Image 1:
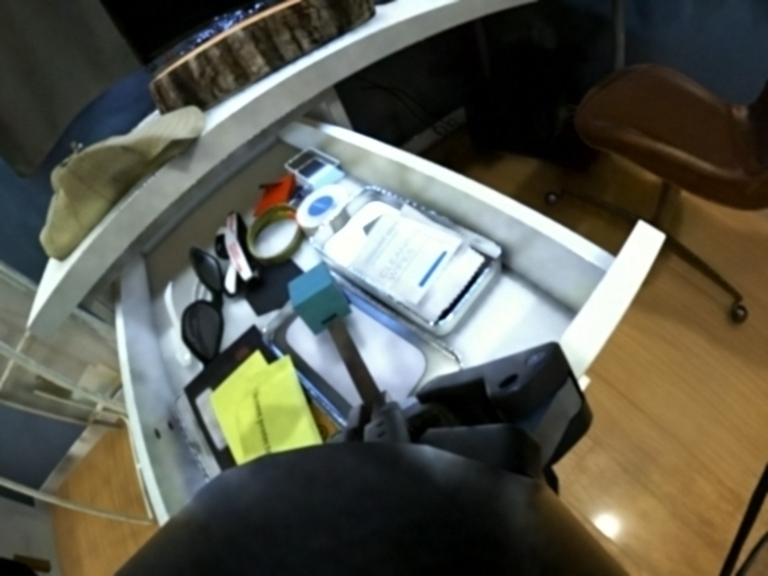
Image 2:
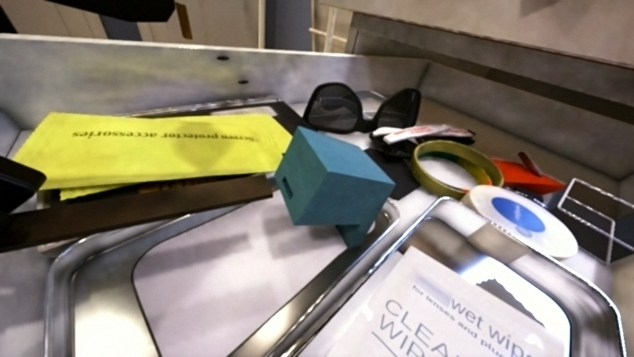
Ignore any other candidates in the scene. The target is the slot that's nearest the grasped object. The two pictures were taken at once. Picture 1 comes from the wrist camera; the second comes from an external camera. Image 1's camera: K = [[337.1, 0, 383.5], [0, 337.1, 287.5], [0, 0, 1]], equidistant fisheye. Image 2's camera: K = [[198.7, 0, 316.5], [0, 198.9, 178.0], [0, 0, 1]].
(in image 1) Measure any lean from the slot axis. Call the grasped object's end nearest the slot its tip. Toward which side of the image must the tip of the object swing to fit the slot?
Right

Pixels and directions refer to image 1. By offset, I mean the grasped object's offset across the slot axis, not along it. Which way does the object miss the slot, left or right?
right

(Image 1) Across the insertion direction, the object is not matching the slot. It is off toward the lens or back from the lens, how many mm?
Toward the lens, 3.2 mm.

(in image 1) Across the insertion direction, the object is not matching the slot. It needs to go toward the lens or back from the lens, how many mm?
Back from the lens, 3.2 mm.

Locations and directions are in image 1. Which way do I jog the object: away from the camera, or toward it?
away

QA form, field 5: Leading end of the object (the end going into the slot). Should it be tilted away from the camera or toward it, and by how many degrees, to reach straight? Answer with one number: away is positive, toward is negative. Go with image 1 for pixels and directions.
24°

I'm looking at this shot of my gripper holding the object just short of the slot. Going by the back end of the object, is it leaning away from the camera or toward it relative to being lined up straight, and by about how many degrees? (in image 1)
Away from the camera, 24°

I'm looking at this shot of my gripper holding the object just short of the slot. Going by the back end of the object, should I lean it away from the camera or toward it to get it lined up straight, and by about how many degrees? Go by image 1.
Toward the camera, 24°
